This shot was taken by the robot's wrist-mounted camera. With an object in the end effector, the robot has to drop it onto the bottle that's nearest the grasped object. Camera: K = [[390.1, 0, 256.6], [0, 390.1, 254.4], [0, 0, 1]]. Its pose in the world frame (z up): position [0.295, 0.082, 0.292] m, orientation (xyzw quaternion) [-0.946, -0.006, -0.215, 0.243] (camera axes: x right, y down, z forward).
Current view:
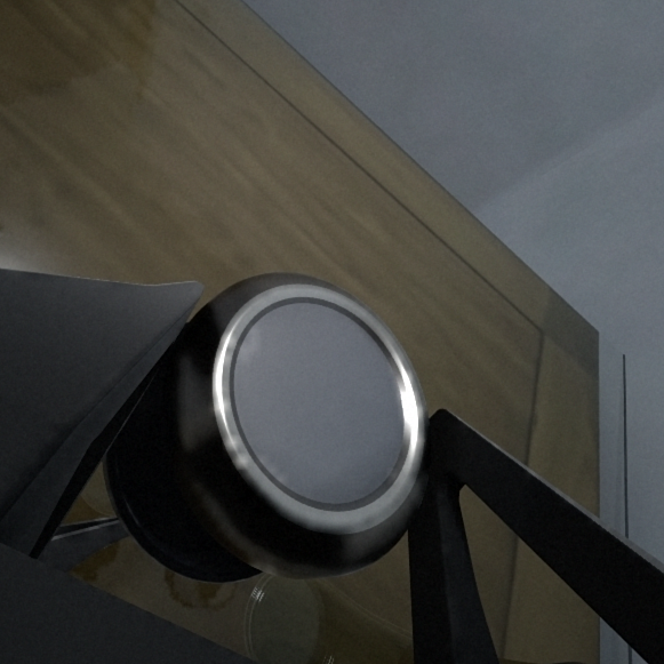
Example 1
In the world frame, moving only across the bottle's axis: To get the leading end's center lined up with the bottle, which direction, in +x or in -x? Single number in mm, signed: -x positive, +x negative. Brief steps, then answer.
Move down in the image ≈ 1.6 mm, along [0.19, -0.98, 0.00]
Move away from the camera ≈ -11.7 mm, along [0.98, 0.19, 0.00]
x: 1.6 × 0.19 + -11.7 × 0.98 = -11.2 mm
Answer: 11.2
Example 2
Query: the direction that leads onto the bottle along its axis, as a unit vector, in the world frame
[0.00, 0.00, -1.00]
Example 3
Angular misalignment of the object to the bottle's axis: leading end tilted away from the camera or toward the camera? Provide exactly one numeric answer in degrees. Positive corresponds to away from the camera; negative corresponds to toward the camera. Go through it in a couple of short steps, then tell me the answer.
If it were straight, the object would be seen about 31° from end-on
It's seen about 30° from end-on
Its rear end leans 31 - 30 = 1° toward the camera, so its leading end points away from the camera
Answer: 1
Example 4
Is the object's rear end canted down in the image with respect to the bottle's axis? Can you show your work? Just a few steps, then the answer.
Leading end at (298, 402)
10 mm back along its center line: (319, 392)
If it were straight, that would be at (321, 395)
The difference has a component of 3.4 px up in the image
At about 4.98 px/mm, that's 3.4 / 4.98 = 0.7 mm
Its rear end leans asin(0.7 / 10) = 4° that way, so its leading end points down in the image
Answer: No
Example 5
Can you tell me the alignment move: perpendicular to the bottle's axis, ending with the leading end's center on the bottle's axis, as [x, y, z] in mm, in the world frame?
[-11.1, -3.8, 0.0]
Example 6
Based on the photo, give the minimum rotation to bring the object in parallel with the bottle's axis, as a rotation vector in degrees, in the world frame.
[4, 2, 0]
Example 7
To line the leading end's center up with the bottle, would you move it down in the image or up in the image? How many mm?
1.6 mm down
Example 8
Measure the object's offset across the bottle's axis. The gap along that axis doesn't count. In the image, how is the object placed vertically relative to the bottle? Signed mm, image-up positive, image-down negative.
+1.6 mm
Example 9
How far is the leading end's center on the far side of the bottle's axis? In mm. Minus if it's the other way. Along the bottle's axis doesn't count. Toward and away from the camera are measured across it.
11.7
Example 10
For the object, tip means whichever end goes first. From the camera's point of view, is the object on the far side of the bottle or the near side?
The far side
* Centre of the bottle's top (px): (234, 429)
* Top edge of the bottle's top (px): (207, 315)
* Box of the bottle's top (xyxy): [107, 316, 333, 581]
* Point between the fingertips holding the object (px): (309, 367)
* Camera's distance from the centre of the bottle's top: 10.6 cm
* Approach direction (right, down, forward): [-0.41, 0.46, 0.79]
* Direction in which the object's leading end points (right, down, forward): [-0.37, 0.52, 0.77]
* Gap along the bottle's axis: 13.9 mm
